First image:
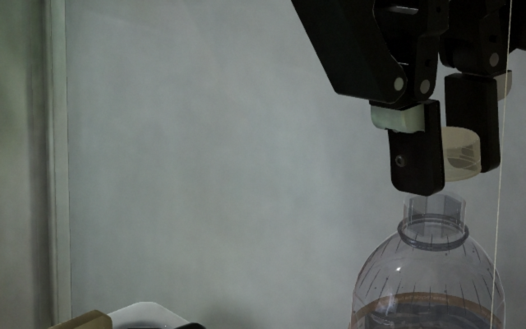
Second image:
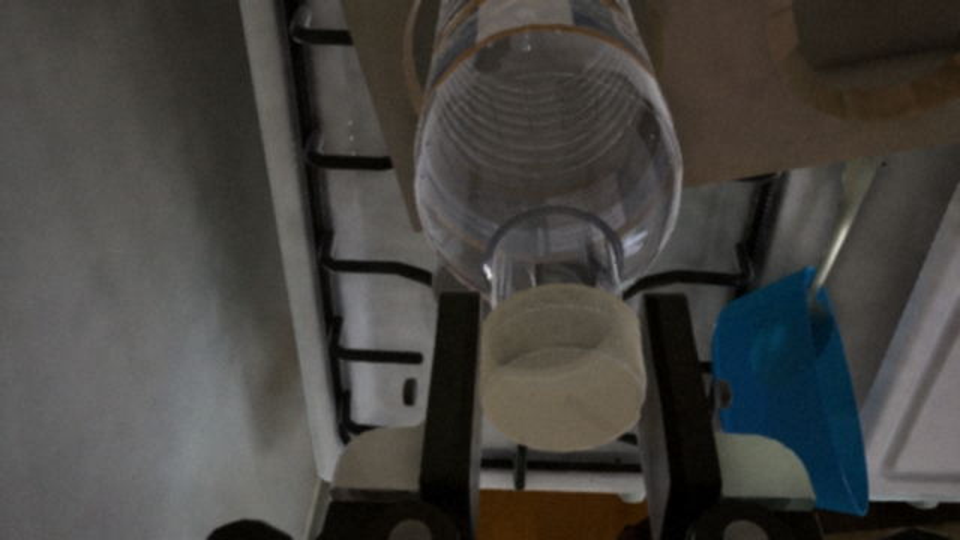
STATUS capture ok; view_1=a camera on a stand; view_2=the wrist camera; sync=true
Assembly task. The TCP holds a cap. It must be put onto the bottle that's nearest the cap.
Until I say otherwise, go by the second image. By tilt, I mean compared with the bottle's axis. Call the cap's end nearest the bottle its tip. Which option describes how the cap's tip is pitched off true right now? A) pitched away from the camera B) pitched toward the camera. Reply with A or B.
B

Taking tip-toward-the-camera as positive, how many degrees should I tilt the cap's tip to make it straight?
-5 degrees

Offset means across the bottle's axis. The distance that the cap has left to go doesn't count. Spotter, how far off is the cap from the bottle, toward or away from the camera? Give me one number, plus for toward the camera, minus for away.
+4.1 mm

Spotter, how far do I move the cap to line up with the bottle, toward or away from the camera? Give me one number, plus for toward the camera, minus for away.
-4.1 mm

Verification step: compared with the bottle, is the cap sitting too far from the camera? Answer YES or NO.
NO
